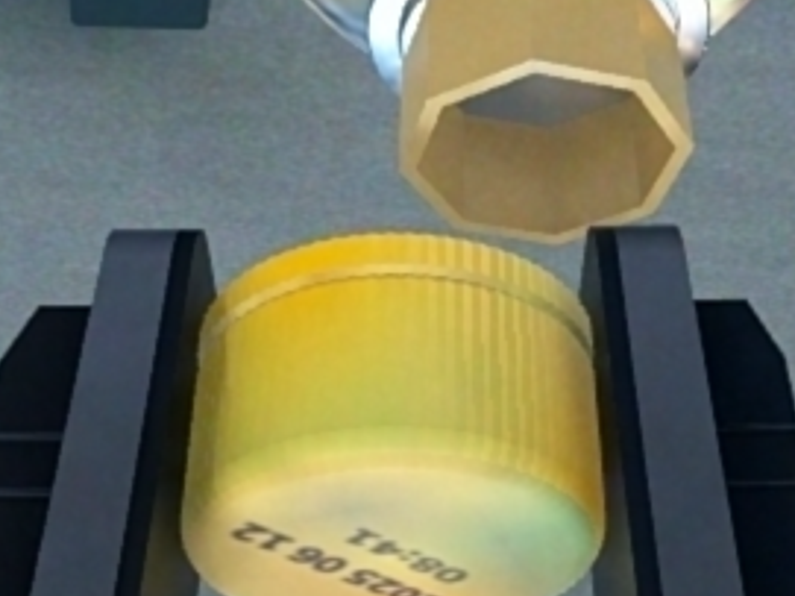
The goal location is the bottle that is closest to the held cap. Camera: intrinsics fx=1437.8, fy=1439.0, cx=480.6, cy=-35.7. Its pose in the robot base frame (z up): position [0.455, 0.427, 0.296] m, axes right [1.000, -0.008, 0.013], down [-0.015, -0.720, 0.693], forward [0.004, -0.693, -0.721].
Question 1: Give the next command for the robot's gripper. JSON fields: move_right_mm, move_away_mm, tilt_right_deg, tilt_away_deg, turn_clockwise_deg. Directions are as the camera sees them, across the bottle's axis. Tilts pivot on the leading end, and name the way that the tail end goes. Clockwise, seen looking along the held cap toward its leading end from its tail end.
{"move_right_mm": 12.4, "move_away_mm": -1.9, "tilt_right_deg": -1, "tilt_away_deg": 0, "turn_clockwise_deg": 0}
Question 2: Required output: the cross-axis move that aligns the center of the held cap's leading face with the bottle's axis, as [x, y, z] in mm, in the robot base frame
[12.4, 1.9, 0.0]
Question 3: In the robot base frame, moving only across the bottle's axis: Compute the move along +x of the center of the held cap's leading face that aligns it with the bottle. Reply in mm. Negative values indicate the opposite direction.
12
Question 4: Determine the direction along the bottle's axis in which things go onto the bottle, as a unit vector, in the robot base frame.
[0.00, 0.00, -1.00]
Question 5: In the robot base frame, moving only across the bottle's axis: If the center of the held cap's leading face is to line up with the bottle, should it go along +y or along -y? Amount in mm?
+y, 2 mm
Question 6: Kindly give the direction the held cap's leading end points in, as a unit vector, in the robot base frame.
[-0.01, 0.00, -1.00]
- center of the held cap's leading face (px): x=398, y=346
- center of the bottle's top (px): x=545, y=159
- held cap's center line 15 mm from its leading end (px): x=394, y=532
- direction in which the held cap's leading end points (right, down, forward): [-0.03, -0.69, 0.72]
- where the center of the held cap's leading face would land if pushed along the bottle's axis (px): x=403, y=174
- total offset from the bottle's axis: 13 mm
